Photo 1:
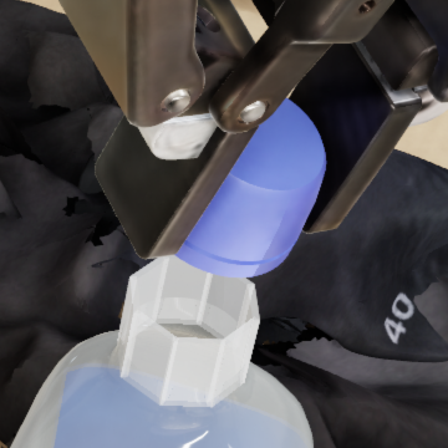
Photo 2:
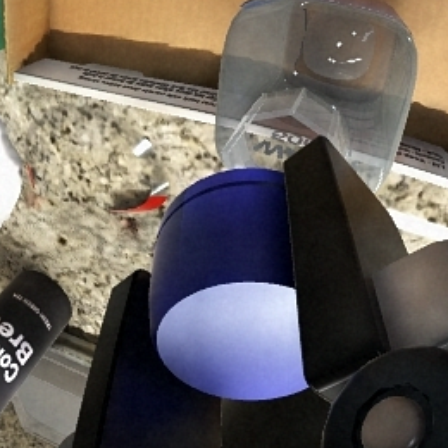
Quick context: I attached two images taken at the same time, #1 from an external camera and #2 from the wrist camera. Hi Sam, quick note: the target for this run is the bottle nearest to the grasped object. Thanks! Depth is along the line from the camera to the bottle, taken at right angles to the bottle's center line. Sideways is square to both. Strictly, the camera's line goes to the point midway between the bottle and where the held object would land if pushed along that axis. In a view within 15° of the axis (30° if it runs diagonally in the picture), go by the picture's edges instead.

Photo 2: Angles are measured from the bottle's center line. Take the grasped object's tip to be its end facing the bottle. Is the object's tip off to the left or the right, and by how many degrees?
The left, 14°
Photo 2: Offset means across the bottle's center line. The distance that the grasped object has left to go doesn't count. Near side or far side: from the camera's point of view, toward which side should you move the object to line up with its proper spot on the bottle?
Near side
